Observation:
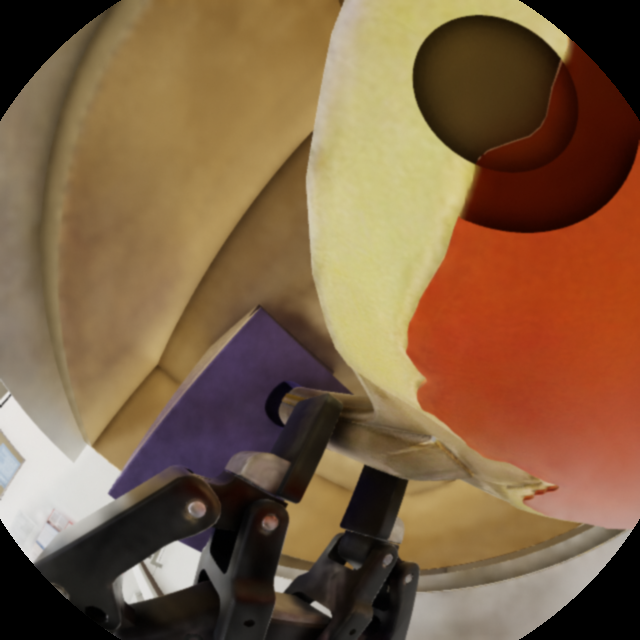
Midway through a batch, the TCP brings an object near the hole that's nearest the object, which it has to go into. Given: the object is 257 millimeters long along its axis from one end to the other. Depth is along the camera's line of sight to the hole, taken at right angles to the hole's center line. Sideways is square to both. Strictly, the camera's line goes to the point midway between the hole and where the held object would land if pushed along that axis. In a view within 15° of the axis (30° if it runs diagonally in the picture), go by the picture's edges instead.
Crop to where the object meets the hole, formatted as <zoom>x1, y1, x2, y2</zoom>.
<zoom>230, 240, 560, 570</zoom>
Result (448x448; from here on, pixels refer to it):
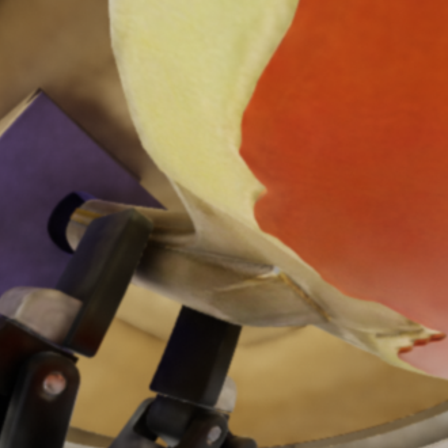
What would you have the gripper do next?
Move the object 2 mm toward the viewer. Then slide it straight in.
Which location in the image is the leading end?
(102, 236)
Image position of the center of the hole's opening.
(86, 229)
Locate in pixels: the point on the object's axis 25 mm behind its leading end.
(130, 245)
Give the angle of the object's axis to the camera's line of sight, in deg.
26
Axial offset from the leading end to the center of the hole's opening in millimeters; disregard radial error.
14 mm
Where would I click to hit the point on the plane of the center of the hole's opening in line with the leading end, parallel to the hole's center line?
(90, 231)
